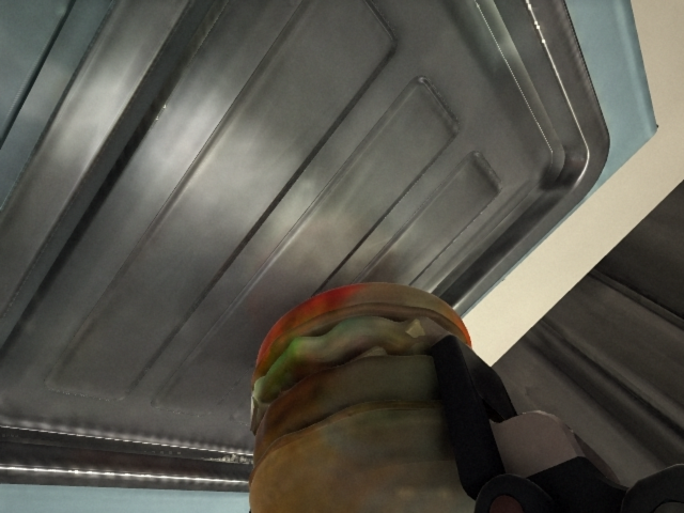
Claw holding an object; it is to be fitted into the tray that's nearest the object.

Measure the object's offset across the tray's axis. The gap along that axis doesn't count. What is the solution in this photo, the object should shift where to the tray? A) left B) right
A
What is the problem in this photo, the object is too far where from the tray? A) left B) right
B
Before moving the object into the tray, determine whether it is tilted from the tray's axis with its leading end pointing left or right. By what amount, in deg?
right, 13°
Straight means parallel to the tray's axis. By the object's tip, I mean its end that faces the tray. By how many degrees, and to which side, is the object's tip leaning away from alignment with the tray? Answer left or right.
13 degrees, right
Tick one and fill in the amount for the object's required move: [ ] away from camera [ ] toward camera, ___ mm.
Toward camera, 31.6 mm
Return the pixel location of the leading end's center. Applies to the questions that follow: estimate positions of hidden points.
(362, 355)
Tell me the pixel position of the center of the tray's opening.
(298, 295)
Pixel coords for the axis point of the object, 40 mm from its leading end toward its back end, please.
(385, 473)
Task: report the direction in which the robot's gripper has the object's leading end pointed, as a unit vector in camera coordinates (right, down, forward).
[-0.11, -0.57, 0.81]
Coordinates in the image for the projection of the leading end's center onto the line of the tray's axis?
(305, 314)
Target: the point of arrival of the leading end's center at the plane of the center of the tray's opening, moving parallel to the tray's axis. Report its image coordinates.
(353, 336)
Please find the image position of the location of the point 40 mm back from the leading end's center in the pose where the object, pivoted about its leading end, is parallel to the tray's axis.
(415, 463)
